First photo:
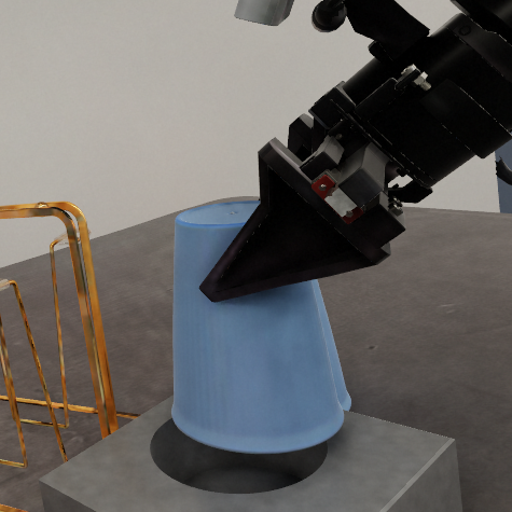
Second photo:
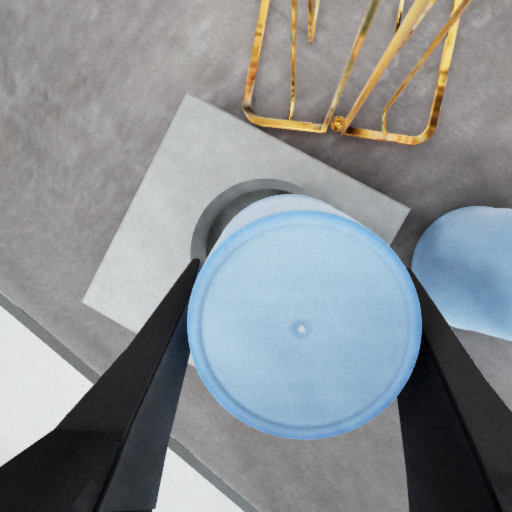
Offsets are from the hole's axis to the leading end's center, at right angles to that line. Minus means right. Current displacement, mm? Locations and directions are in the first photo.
-11.7 mm
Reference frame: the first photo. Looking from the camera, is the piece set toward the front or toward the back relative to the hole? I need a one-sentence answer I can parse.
It is set toward the back.
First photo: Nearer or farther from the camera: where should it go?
nearer
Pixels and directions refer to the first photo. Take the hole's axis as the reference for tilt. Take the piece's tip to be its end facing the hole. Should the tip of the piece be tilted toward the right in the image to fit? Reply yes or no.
yes
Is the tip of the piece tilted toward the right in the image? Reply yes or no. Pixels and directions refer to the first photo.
no
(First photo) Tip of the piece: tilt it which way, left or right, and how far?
2° to the right
